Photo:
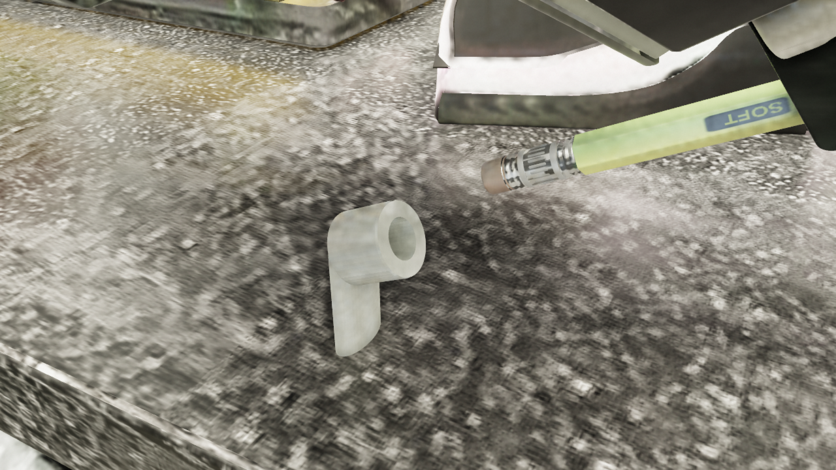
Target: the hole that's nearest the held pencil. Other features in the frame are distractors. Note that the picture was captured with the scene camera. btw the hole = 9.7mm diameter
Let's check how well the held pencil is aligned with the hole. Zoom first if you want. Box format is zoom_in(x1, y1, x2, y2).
zoom_in(280, 30, 670, 420)
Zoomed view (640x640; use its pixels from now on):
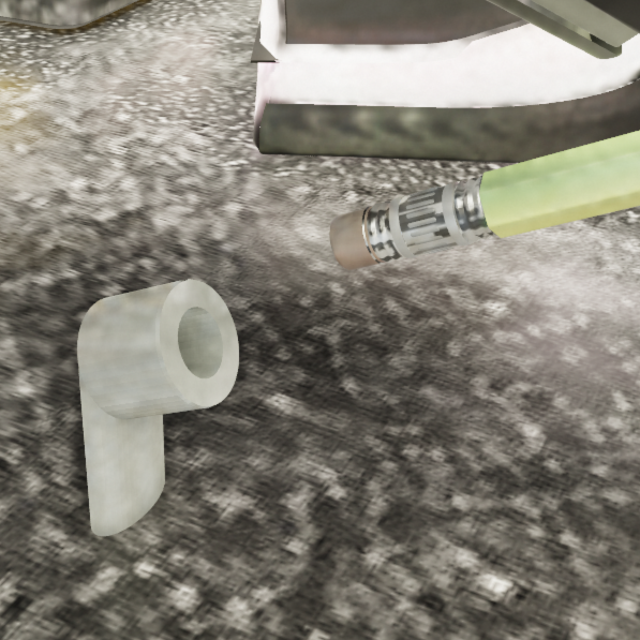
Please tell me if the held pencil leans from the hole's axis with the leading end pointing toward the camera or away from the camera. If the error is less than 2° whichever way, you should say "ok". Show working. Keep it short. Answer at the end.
If it were straight, the held pencil would be seen about 61° from end-on
It's seen about 64° from end-on
Its tail end leans 64 - 61 = 3° away from the camera, so its leading end points toward the camera
Answer: toward
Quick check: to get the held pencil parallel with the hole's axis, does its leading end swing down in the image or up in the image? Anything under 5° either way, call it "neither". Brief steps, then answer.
Leading end at (341, 243)
30 mm back along its center line: (585, 182)
If it were straight, that would be at (582, 188)
The difference has a component of 5.6 px up in the image
At about 9.37 px/mm, that's 5.6 / 9.37 = 0.6 mm
Its tail end leans asin(0.6 / 30) = 1° that way, so its leading end points down in the image
Answer: neither
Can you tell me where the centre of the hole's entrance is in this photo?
(200, 342)
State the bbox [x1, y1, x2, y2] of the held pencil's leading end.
[327, 216, 355, 271]
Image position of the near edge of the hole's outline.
(179, 348)
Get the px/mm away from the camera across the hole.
4.5
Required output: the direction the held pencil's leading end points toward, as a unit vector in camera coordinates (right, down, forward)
[-0.82, 0.18, 0.55]
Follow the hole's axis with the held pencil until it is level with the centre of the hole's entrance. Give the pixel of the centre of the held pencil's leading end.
(188, 279)
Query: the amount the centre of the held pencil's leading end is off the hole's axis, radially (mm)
8.7 mm
